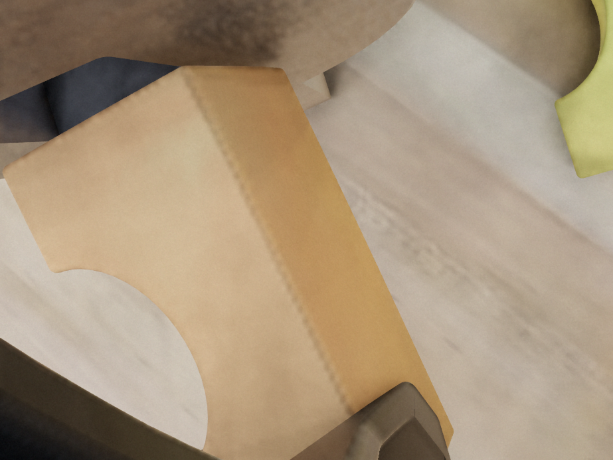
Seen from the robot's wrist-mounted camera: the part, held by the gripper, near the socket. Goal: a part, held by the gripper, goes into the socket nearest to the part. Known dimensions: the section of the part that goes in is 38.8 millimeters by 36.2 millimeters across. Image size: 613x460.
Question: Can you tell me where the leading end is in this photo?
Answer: (150, 109)

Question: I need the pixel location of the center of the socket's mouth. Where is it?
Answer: (77, 106)

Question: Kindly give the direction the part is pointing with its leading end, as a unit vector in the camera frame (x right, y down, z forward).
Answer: [-0.42, -0.91, -0.06]

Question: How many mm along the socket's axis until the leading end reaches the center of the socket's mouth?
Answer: 3 mm

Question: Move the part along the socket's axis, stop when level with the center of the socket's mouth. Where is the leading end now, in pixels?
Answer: (144, 91)

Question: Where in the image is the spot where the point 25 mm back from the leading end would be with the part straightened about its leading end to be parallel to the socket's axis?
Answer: (194, 247)

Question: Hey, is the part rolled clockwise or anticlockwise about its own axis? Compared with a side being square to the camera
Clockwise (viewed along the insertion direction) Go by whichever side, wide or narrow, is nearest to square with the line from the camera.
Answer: anticlockwise

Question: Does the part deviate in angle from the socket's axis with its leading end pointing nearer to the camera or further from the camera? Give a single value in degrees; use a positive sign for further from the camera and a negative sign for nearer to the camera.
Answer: -1

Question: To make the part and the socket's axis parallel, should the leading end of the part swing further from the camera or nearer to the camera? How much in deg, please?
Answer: further, 1°

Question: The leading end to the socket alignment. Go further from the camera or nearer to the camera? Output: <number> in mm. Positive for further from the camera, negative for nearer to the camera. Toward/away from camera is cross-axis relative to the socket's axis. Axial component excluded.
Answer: -1

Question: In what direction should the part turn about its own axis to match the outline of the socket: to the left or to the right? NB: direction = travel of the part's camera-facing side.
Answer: right

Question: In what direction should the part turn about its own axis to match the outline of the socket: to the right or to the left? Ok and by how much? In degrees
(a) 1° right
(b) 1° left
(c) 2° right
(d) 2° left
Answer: c

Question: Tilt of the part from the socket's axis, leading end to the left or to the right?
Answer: left

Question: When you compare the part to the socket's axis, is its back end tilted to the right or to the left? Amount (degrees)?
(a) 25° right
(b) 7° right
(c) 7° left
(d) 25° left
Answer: b
